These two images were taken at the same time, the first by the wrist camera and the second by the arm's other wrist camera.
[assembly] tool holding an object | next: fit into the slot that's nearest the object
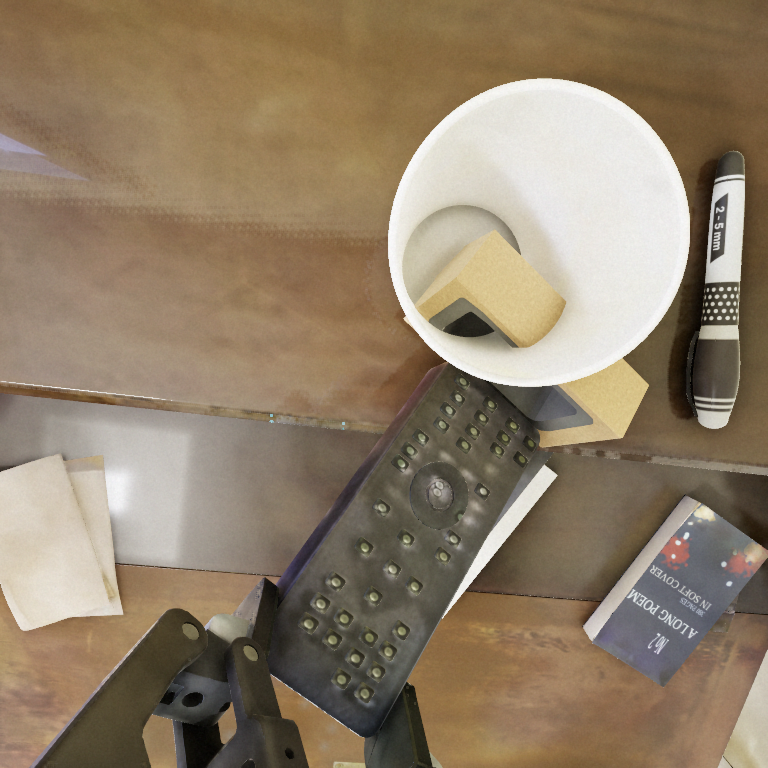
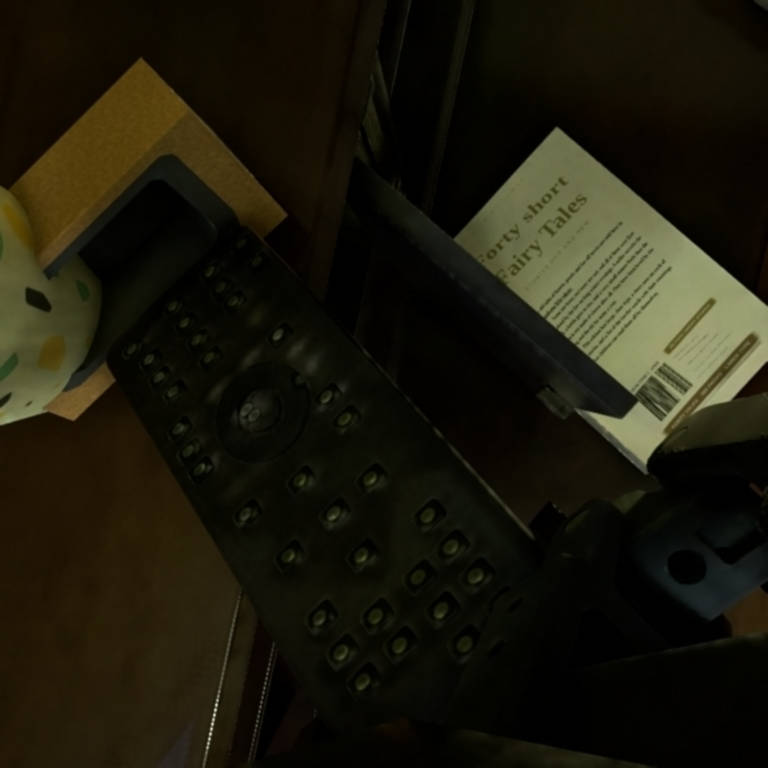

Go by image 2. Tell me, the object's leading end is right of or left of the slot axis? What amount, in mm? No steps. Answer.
right, 15.8 mm

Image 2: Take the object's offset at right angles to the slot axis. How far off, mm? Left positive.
-15.8 mm

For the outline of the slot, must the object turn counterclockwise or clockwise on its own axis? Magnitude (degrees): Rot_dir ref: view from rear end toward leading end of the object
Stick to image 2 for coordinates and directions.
counterclockwise, 1°

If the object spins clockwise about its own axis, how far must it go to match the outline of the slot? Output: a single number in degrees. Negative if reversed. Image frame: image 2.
-1

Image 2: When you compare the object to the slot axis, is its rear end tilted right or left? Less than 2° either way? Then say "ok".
ok

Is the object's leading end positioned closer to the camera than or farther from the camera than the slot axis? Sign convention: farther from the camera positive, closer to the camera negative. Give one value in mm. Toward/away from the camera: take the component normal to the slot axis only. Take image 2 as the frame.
19.8

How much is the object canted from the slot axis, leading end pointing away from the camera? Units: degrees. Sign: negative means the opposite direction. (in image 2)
0

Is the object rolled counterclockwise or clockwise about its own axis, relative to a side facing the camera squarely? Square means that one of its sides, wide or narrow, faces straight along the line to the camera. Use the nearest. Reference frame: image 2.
counterclockwise
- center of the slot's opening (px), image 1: (505, 371)
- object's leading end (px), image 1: (487, 398)
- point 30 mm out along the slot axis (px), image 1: (470, 424)
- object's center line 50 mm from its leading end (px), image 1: (431, 485)
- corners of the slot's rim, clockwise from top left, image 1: (436, 331), (472, 309), (580, 413), (533, 422)
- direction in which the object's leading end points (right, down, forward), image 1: [0.56, -0.74, 0.38]
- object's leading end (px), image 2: (193, 303)
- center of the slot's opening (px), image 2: (113, 284)
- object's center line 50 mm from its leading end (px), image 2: (276, 413)
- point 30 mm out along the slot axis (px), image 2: (156, 353)
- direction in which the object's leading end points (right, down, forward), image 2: [-0.58, -0.65, 0.50]
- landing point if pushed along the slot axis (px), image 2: (189, 298)
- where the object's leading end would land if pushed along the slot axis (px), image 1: (489, 394)

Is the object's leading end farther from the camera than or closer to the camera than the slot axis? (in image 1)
farther

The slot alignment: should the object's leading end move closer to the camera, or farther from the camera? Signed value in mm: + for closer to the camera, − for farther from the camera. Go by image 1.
25.3
